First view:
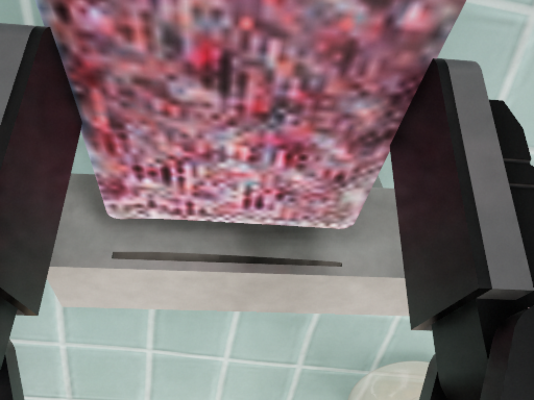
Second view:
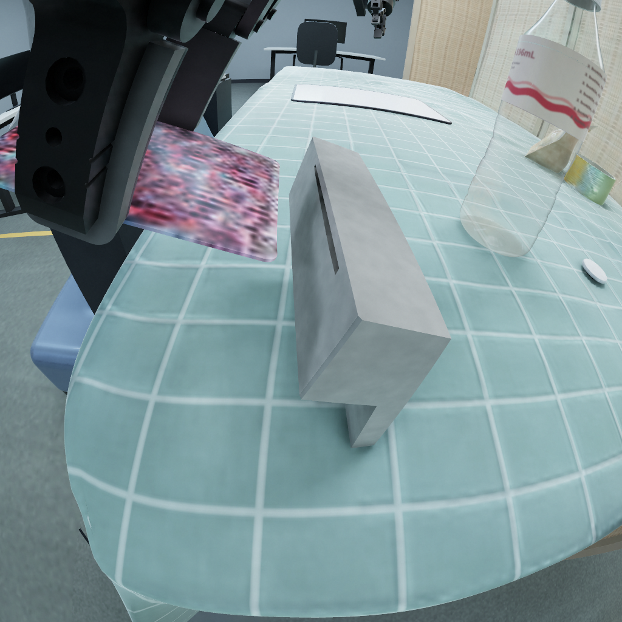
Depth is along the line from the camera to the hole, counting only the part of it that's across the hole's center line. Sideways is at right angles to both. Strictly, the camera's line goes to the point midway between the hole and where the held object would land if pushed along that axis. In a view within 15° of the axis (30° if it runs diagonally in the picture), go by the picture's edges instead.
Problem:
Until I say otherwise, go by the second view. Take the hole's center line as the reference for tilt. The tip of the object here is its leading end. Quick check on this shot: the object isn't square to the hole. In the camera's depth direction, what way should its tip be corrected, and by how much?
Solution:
Toward the camera, 2°
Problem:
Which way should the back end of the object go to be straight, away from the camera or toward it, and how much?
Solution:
Away from the camera, 2 degrees.
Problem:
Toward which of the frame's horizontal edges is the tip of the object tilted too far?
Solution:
Toward the bottom edge
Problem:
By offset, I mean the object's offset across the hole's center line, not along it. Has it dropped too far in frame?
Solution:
Yes
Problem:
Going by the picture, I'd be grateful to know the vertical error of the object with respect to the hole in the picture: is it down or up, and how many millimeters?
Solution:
Down, 2 mm
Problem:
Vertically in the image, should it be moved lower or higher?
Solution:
Higher
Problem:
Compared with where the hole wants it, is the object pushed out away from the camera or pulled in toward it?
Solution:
Pushed out
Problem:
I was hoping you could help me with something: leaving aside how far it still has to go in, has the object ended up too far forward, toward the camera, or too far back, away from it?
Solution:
back
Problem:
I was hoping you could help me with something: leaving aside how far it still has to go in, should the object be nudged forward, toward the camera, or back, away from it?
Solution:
forward
